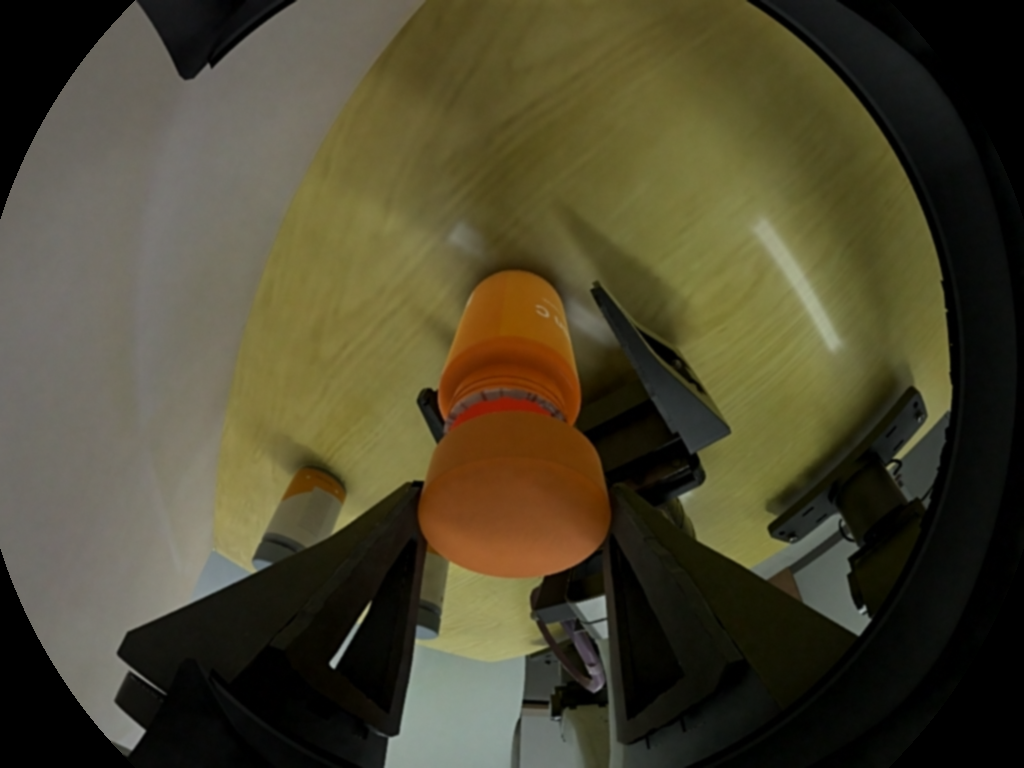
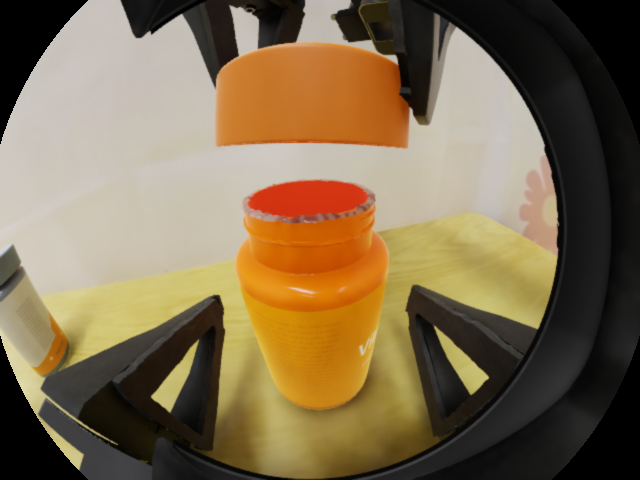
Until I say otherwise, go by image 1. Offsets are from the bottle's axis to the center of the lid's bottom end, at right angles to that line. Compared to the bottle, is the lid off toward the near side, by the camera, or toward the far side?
Toward the far side, 1.6 mm.

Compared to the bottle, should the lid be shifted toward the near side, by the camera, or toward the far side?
Toward the near side, 1.6 mm.

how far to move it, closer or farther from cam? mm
closer, 1.6 mm

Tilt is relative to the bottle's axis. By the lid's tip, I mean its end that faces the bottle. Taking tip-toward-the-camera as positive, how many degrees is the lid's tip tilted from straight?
-5.3 degrees

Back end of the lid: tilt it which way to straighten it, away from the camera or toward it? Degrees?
Away from the camera, 5.3°

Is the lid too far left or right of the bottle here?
right
